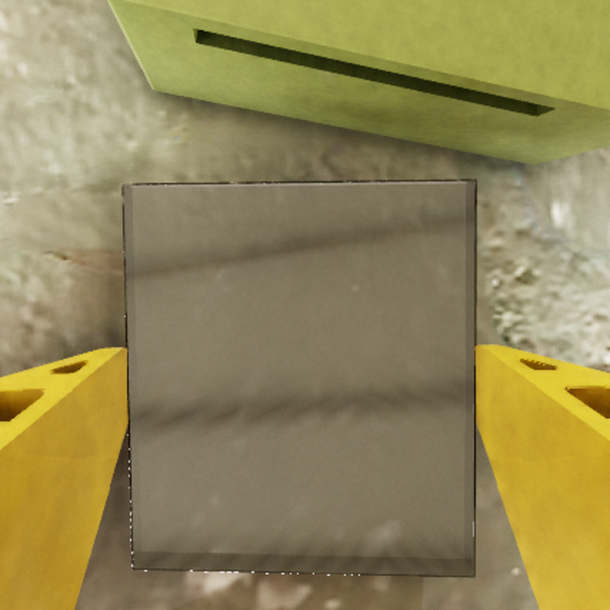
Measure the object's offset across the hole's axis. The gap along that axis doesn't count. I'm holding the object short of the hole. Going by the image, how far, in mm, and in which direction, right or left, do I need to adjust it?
15.5 mm, right
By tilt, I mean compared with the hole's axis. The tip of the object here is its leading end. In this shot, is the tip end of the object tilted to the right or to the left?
It's tilted to the left.
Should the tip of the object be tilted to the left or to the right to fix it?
The tip should be tilted to the right.
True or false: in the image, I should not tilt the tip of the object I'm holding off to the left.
True
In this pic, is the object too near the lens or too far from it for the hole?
Too far
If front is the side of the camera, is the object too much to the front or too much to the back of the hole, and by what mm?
Too much to the back, 4.3 mm.
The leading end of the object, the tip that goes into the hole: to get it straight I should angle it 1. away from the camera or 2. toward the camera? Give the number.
1
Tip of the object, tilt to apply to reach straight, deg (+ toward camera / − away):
-4°
